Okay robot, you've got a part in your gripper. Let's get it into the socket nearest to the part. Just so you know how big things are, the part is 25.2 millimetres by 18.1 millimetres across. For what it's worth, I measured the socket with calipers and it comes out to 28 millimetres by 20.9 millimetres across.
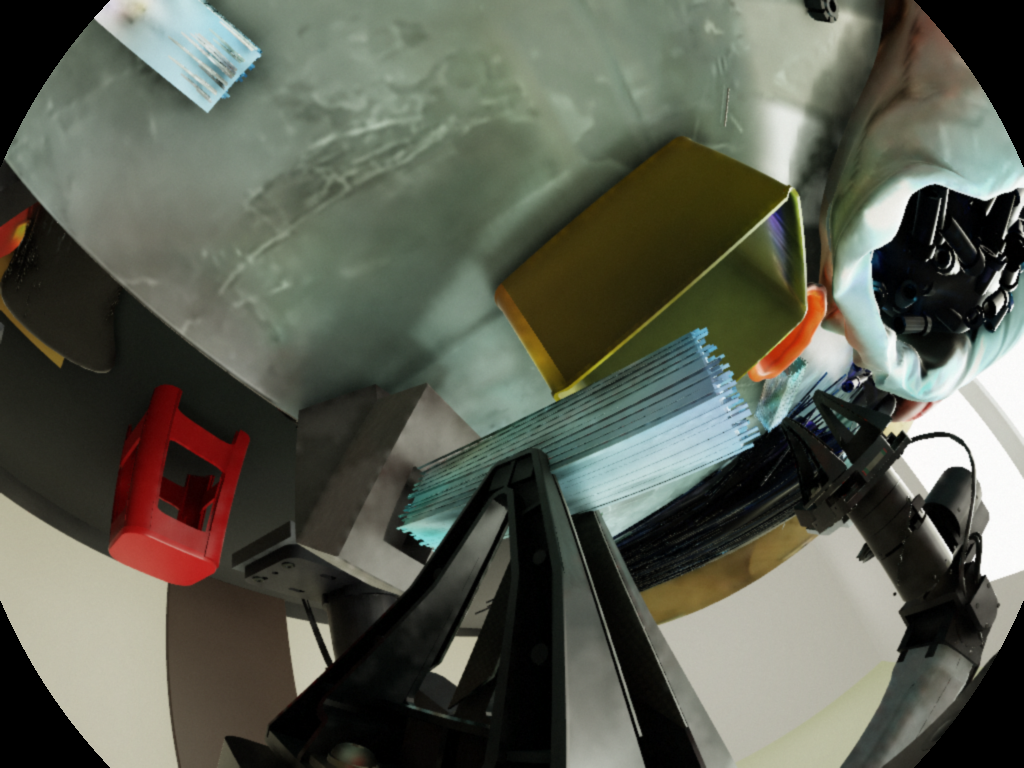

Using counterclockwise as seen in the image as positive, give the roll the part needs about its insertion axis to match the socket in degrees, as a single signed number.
5.3
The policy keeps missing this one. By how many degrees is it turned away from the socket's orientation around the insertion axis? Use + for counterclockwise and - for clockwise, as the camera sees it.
-5.3°
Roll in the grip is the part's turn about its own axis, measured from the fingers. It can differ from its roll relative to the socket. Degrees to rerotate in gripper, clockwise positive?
-5.8°
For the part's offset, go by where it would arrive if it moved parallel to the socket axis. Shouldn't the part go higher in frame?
No
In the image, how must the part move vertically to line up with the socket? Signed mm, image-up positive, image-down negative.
-2.0 mm
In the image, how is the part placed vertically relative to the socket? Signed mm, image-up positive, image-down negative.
+2.0 mm
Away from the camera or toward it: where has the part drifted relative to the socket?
Toward it
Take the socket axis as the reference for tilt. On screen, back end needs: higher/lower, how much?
Lower, 14.0°
